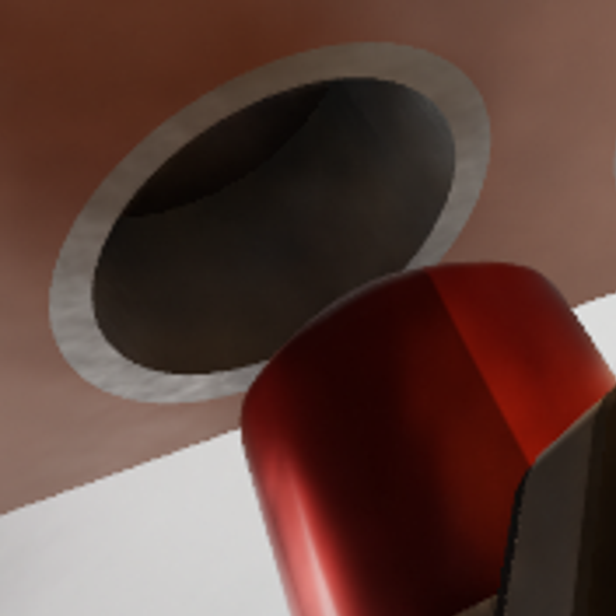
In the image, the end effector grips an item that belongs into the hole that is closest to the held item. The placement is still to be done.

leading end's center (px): (379, 316)
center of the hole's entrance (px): (282, 233)
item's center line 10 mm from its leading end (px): (436, 440)
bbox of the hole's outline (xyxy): [91, 78, 454, 374]
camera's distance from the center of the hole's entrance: 12.5 cm
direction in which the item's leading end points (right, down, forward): [-0.39, -0.76, 0.52]
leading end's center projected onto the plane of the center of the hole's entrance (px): (328, 240)

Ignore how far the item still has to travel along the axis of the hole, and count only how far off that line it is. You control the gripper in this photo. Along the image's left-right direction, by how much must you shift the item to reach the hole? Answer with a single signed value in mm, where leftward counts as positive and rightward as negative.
+2 mm

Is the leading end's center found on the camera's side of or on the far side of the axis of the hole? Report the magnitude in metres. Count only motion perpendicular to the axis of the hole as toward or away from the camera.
0.004 m to the far side

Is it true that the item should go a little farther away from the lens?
No

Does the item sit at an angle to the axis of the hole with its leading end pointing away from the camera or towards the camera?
towards

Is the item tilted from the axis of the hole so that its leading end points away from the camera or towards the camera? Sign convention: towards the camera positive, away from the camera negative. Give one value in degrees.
5

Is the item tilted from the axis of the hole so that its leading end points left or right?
right

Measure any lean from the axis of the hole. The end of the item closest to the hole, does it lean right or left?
It leans right.
